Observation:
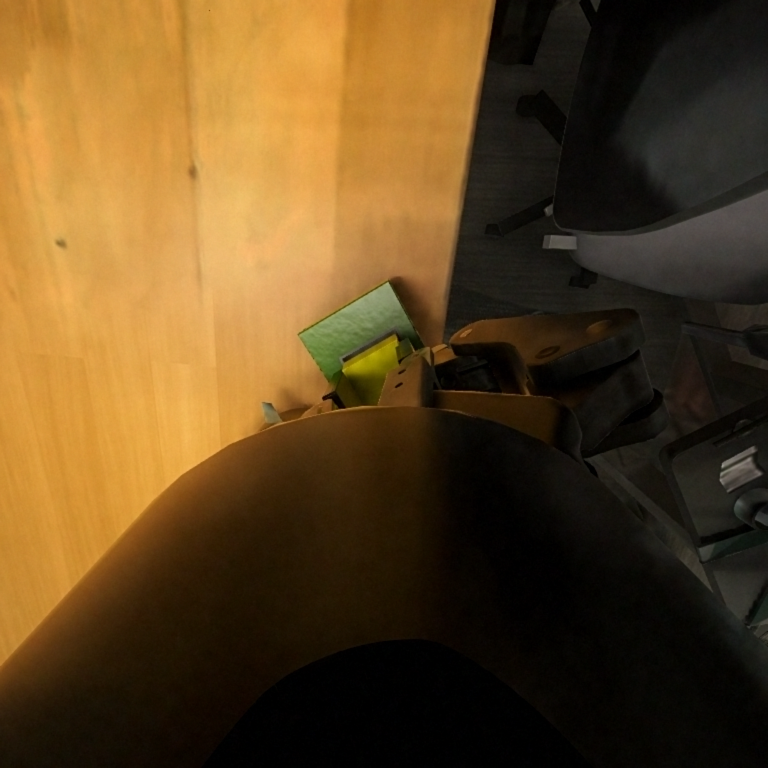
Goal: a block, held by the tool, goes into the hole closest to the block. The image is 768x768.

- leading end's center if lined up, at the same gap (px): (380, 372)
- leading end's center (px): (380, 370)
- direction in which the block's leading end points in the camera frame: [-0.02, -0.34, 0.94]
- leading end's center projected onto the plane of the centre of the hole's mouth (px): (381, 367)
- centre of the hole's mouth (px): (380, 368)

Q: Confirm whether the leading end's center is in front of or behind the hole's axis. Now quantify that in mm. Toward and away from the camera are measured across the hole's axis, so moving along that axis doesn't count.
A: in front, 1 mm
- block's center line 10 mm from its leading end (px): (381, 377)
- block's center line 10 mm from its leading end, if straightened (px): (380, 376)
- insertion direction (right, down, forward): [0.01, -0.32, 0.95]
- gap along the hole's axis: 6 mm
